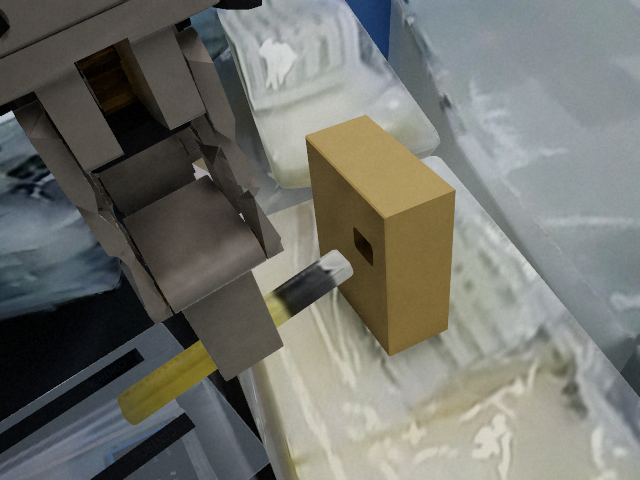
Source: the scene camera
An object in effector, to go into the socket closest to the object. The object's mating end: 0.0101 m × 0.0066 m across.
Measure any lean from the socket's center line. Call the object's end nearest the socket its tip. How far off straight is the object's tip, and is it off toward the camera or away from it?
7°, toward the camera

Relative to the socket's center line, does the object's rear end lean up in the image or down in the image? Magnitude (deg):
down, 12 deg

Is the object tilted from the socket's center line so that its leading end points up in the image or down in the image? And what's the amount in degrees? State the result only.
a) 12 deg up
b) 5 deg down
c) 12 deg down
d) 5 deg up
a

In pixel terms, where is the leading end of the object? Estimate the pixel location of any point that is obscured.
(345, 260)

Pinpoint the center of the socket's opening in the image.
(363, 246)

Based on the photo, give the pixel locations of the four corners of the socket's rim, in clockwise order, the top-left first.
(352, 224), (372, 246), (373, 268), (354, 246)

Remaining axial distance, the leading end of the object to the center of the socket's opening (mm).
8.5 mm

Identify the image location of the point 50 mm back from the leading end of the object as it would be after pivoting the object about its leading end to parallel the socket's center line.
(200, 320)

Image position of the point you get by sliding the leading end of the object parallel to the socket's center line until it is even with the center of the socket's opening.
(368, 251)

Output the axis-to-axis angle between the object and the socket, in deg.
14 deg
